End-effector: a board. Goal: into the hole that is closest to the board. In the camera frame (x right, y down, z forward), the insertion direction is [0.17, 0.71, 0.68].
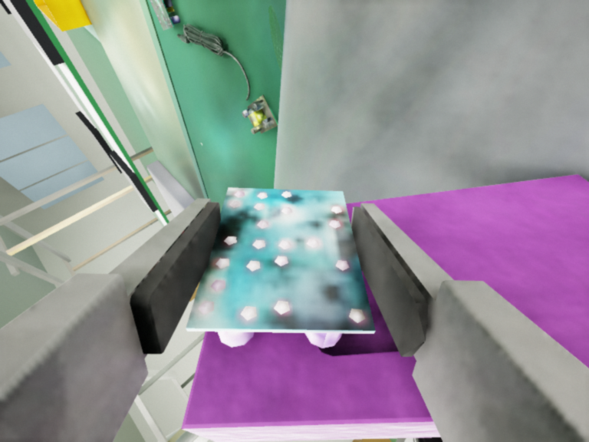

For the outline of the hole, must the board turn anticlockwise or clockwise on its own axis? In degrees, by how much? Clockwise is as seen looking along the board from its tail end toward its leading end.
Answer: 0°
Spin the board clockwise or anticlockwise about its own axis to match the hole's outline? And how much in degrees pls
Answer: 0°
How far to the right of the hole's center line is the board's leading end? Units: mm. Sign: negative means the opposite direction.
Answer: -27
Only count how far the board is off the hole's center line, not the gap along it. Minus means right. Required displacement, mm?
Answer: -27 mm
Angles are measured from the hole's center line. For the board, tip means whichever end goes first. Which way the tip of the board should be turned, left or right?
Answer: It should be turned to the right.
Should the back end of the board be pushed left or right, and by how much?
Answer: Left, 12°
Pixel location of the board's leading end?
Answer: (282, 276)
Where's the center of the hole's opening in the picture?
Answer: (363, 279)
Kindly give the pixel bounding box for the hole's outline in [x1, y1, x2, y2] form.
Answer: [309, 223, 446, 357]
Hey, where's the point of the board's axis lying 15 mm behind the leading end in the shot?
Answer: (283, 246)
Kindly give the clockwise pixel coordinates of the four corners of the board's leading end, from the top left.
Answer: (242, 225), (327, 228), (342, 351), (214, 348)
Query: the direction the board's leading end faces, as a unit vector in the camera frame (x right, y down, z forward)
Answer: [-0.04, 0.73, 0.68]
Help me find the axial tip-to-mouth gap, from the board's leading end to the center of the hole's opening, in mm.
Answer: 8 mm
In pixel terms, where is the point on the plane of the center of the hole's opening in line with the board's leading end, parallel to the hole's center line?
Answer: (287, 288)
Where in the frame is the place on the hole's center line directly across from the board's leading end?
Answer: (363, 265)
